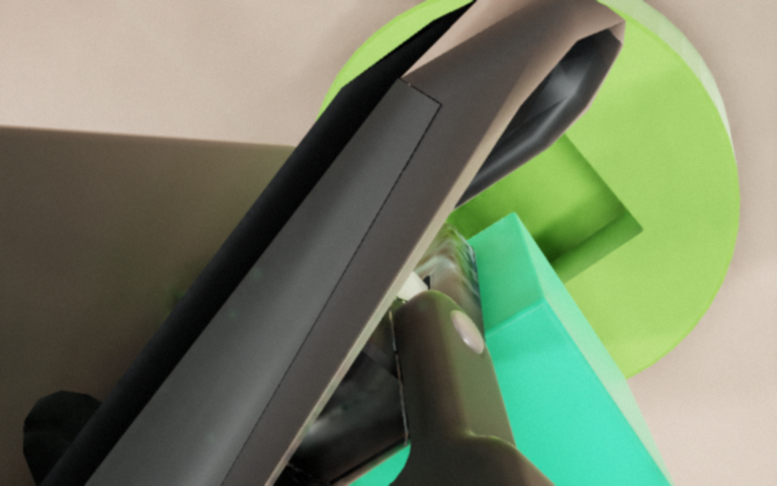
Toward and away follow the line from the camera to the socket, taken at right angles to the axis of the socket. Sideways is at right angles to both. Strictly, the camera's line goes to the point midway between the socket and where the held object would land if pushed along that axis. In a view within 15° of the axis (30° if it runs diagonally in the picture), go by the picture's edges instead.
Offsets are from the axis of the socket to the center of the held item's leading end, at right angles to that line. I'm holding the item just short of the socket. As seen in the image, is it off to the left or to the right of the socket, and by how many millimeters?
To the right, 7.6 mm
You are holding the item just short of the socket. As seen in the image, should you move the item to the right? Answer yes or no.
No
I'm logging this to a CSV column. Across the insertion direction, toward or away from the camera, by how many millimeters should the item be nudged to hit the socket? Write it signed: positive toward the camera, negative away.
13.2
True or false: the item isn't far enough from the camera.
False
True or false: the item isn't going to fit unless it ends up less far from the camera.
True
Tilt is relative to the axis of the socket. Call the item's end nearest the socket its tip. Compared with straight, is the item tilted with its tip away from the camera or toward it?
It's tilted with its tip away from the camera.
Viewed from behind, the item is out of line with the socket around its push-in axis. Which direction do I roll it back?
Counterclockwise
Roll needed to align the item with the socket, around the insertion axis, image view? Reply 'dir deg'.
ccw 8
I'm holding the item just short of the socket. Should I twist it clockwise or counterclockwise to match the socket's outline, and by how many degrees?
Counterclockwise, 8 degrees.
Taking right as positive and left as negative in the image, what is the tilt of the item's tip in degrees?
-14°
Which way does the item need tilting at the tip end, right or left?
Right
